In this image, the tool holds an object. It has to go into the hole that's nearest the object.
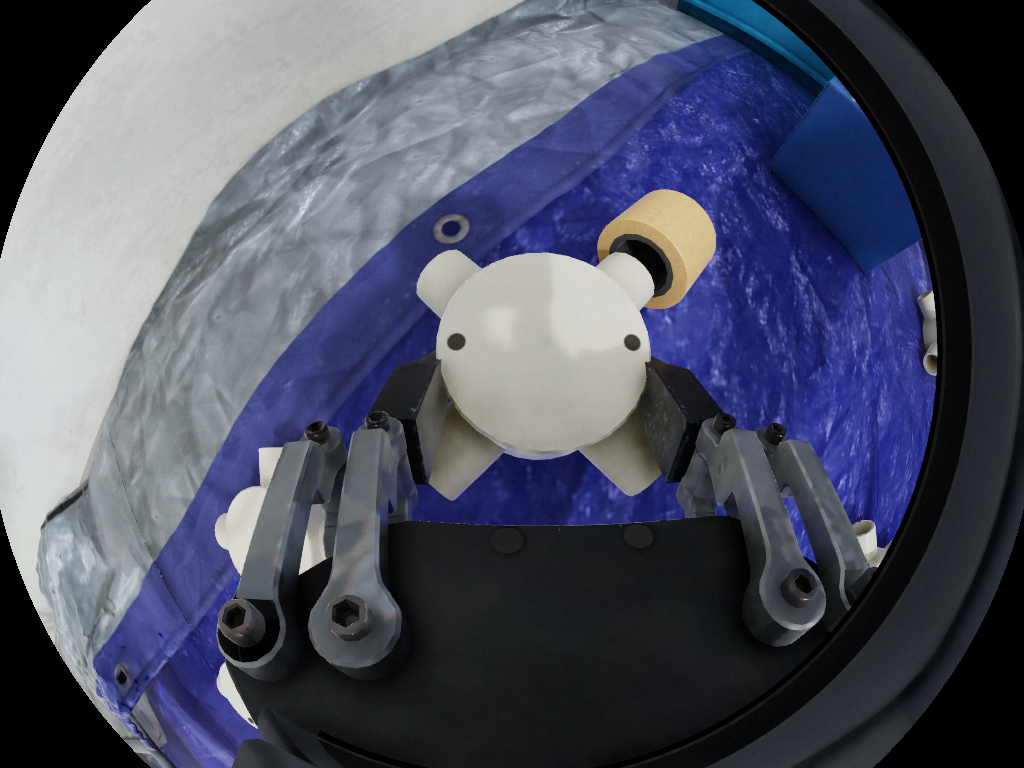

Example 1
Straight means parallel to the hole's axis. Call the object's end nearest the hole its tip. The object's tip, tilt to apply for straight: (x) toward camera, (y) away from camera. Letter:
y

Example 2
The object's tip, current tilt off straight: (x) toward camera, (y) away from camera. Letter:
x

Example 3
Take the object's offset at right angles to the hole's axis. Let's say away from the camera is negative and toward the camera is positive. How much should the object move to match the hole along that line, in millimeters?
+1.6 mm

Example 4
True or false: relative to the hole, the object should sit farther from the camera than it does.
False
